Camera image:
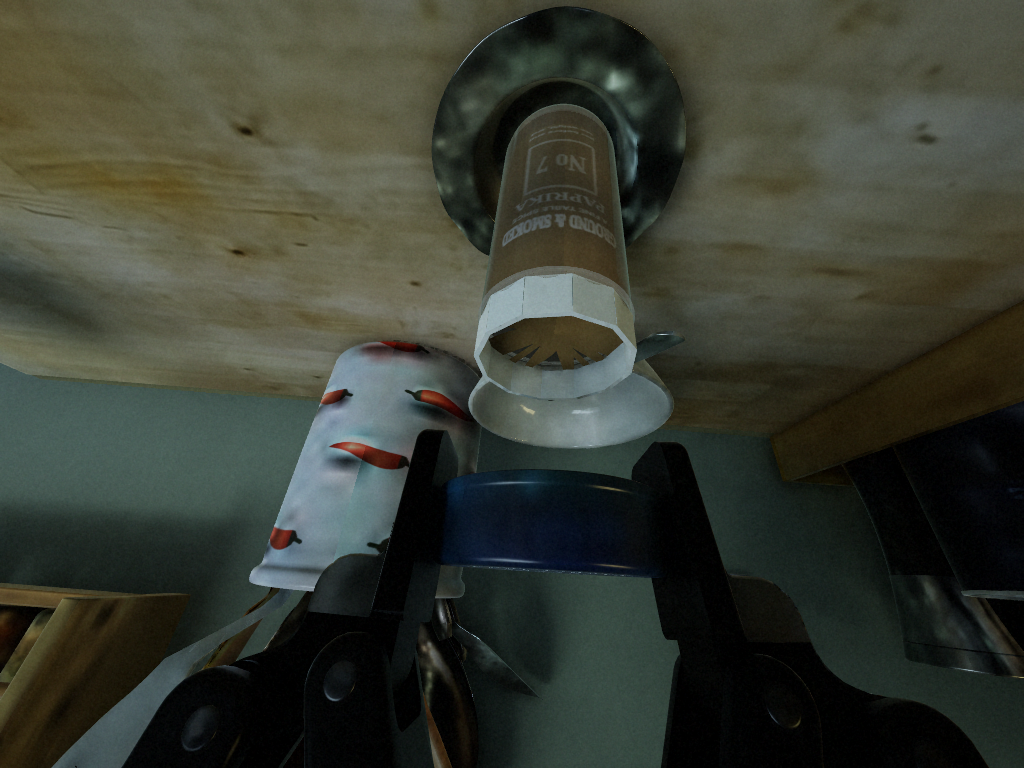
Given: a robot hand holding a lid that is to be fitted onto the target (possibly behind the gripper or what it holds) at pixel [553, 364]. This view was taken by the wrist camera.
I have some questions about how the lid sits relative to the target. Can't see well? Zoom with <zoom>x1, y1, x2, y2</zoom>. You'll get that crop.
<zoom>390, 140, 830, 580</zoom>
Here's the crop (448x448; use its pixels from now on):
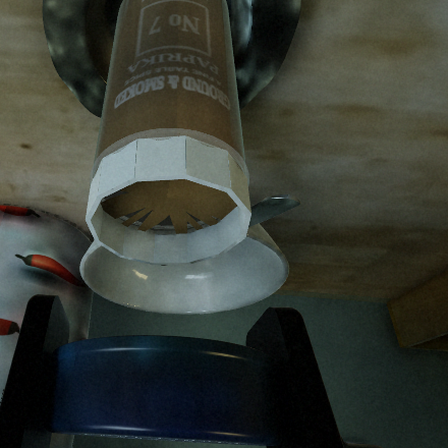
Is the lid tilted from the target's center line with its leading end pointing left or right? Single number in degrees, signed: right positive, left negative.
-1
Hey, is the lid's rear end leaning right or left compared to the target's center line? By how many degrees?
Right, 1°
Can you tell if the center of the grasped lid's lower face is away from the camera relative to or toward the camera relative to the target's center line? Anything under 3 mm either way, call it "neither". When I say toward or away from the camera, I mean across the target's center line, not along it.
Away
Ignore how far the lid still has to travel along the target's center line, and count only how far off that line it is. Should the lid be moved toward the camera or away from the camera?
toward the camera
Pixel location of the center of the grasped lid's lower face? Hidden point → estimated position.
[159, 363]
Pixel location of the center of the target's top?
[166, 228]
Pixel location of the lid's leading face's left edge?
[55, 359]
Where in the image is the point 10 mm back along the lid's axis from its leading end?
[159, 408]
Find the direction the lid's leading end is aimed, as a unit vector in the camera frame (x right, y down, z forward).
[0.05, -0.88, 0.48]
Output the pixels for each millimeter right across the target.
3.6
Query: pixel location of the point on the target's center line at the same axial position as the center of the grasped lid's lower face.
[164, 360]
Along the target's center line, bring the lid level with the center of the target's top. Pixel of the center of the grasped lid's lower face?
[162, 236]
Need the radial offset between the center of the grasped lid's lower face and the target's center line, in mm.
4.3 mm
